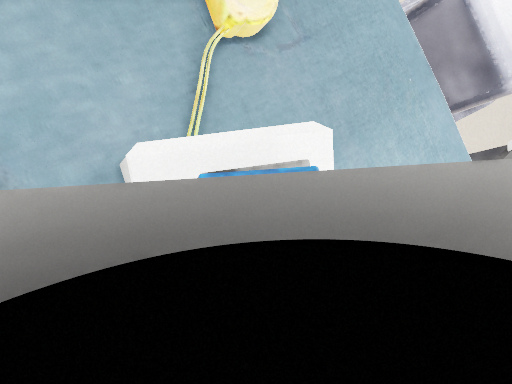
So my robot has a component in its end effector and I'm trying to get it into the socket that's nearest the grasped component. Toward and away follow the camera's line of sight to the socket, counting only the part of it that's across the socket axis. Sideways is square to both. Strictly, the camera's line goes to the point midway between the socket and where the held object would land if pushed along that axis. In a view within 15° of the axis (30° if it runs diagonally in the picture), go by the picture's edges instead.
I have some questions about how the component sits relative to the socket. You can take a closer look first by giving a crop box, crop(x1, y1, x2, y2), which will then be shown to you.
crop(180, 110, 400, 330)
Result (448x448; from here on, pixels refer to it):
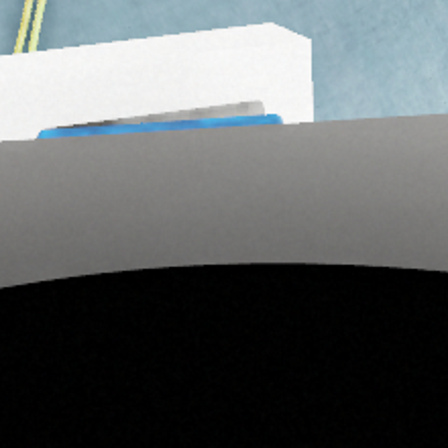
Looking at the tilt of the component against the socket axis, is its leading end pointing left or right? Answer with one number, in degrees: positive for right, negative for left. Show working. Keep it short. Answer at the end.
Leading end at (167, 225)
10 mm back along its center line: (167, 246)
If it were straight, that would be at (173, 239)
The difference has a component of 7.8 px left
At about 3.85 px/mm, that's 7.8 / 3.85 = 2.0 mm
Its rear end leans asin(2.0 / 10) = 12° that way, so its leading end points right
Answer: 12
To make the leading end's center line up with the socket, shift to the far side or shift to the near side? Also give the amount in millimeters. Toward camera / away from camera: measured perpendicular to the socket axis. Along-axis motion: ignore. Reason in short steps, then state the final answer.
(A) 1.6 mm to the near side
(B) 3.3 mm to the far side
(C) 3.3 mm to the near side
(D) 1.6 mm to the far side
Leading end at (167, 225), socket at (163, 219)
Gap along the axis ≈ 12.4 mm
Pushed straight in, it lands at (160, 209)
Its miss has a component of 10.6 px to the near side
Scale that way ≈ 3.2 px/mm
Offset = 10.6 / 3.2 = 3.3 mm
Answer: B
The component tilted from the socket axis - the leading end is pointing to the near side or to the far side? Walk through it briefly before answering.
Leading end at (167, 225)
10 mm back along its center line: (167, 246)
If it were straight, that would be at (173, 239)
The difference has a component of 4.7 px to the far side
At about 3.5 px/mm, that's 4.7 / 3.5 = 1.3 mm
Its rear end leans asin(1.3 / 10) = 7° that way, so its leading end points to the near side
Answer: Near side
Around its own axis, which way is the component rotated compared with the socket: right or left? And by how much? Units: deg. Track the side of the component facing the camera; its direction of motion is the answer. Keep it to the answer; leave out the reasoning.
0 degrees
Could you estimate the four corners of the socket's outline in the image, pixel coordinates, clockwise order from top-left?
(37, 129), (263, 99), (274, 299), (69, 332)
